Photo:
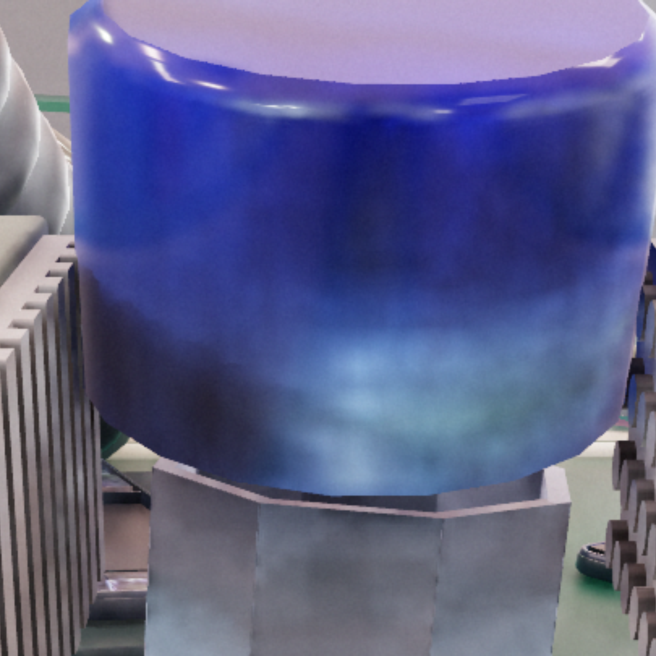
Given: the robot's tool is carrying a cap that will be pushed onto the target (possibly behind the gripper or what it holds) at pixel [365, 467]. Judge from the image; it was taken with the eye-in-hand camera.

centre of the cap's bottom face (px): (351, 366)
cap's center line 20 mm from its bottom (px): (371, 32)
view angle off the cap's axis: 66 degrees
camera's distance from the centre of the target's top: 12.7 cm
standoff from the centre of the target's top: 7.2 mm
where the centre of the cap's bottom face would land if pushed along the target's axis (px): (342, 481)
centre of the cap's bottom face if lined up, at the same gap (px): (374, 357)
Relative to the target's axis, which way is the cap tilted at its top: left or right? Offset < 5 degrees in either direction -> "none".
none
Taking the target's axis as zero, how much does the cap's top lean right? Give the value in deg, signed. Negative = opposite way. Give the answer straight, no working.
-1
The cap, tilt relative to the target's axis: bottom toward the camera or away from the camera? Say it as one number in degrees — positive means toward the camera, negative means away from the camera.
-16
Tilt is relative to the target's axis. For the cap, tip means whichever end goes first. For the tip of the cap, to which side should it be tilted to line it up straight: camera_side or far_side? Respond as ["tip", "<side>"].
["tip", "camera_side"]
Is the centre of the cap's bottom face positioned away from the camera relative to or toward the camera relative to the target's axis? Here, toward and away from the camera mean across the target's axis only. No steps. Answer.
toward
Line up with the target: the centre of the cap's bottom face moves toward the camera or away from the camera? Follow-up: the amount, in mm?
away, 4.9 mm
